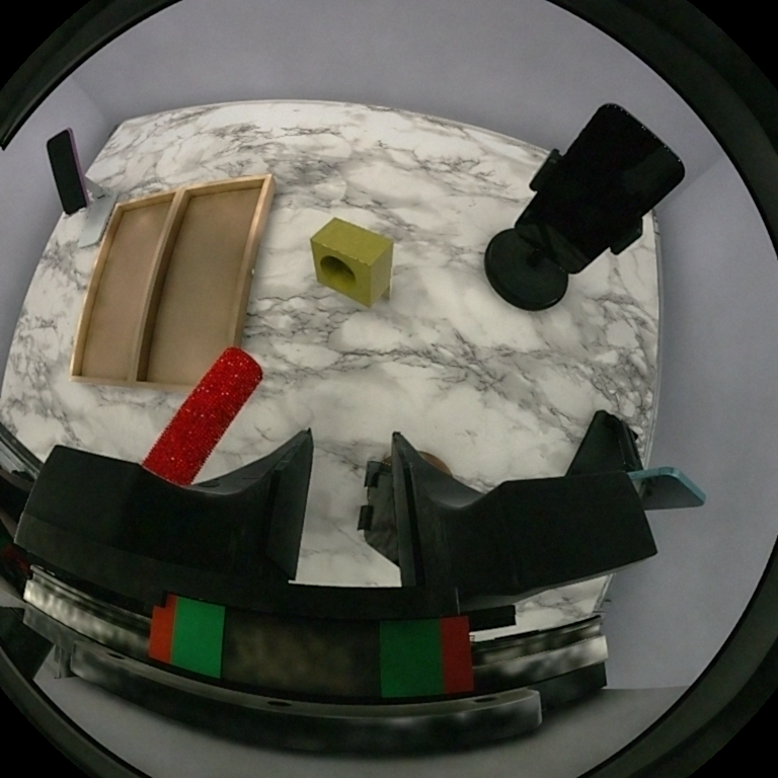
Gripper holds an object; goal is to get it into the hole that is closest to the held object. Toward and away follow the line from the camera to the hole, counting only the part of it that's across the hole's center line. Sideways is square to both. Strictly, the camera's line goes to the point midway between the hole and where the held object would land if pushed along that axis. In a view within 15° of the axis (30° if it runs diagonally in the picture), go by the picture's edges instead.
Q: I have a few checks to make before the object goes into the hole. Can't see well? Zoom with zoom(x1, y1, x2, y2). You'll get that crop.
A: zoom(130, 200, 450, 520)
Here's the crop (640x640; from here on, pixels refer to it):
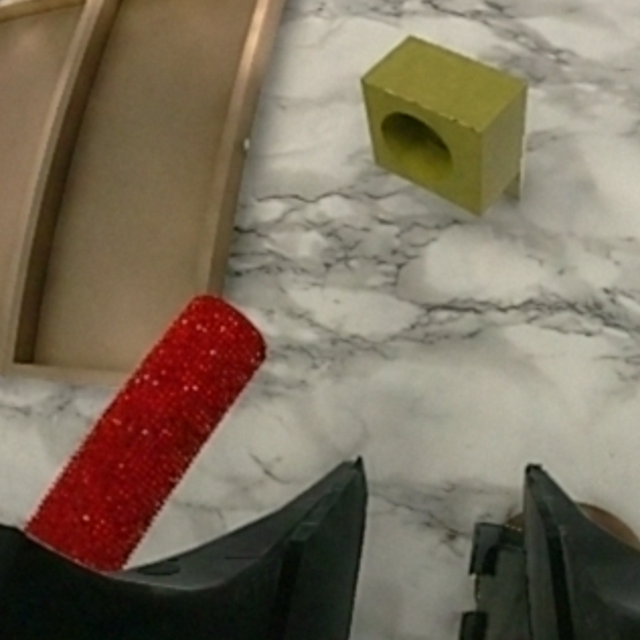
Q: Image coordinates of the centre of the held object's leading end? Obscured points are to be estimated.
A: [232, 324]
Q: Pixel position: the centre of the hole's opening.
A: [416, 147]
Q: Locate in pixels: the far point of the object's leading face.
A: [223, 337]
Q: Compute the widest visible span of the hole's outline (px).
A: 89
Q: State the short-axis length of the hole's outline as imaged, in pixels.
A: 46
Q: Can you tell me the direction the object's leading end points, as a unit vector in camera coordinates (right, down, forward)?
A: [0.41, -0.76, 0.50]
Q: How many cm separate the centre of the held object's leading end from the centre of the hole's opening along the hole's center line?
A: 11.22 cm
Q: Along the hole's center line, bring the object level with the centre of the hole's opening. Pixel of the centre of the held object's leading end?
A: [393, 143]
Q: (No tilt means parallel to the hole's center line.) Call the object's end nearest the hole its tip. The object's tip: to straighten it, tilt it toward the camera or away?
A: Toward, by 10.4°.
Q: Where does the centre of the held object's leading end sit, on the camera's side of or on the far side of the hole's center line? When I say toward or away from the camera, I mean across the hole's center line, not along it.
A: far side
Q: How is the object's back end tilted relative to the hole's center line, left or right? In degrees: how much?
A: 1.0 degrees right
